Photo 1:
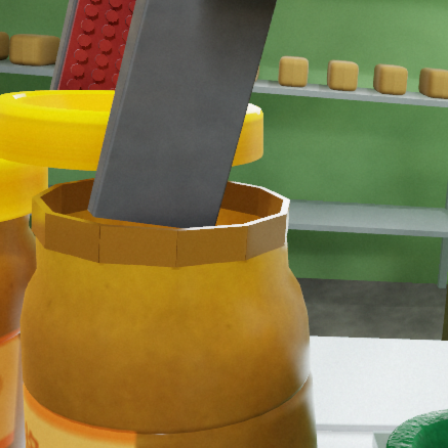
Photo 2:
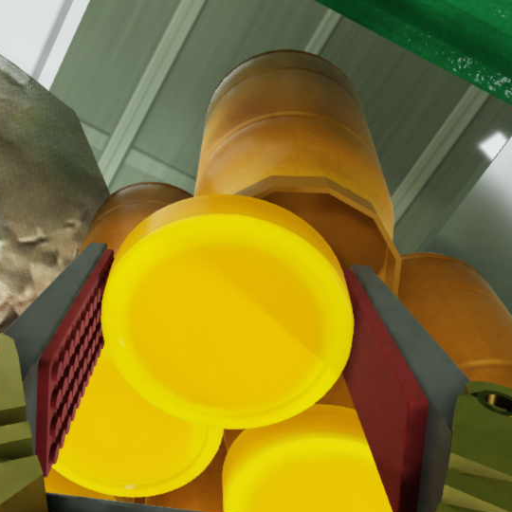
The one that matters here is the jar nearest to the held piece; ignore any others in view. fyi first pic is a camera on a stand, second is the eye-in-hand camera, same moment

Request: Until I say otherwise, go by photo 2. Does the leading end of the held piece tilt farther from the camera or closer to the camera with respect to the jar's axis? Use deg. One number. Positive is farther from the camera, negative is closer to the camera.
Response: -1
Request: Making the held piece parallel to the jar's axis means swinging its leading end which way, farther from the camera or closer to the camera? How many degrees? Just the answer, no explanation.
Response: farther, 1 degree
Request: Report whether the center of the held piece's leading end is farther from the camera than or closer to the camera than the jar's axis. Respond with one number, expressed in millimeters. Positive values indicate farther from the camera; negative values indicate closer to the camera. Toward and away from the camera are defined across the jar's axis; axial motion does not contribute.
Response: 0.5
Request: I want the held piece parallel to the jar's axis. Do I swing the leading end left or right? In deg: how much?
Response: left, 1 degree
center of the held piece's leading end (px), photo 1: (132, 148)
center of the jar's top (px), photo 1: (168, 198)
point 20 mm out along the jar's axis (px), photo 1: (172, 105)
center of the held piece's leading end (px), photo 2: (225, 302)
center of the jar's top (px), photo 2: (296, 278)
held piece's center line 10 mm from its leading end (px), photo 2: (224, 329)
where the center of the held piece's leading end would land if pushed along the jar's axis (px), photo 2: (225, 284)
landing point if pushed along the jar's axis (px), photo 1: (131, 181)
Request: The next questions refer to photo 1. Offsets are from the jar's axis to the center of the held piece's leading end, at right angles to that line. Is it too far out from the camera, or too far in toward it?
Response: Too far out from the camera, 16.4 mm.
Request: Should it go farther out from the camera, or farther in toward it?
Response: Farther in toward the camera, 16.4 mm.
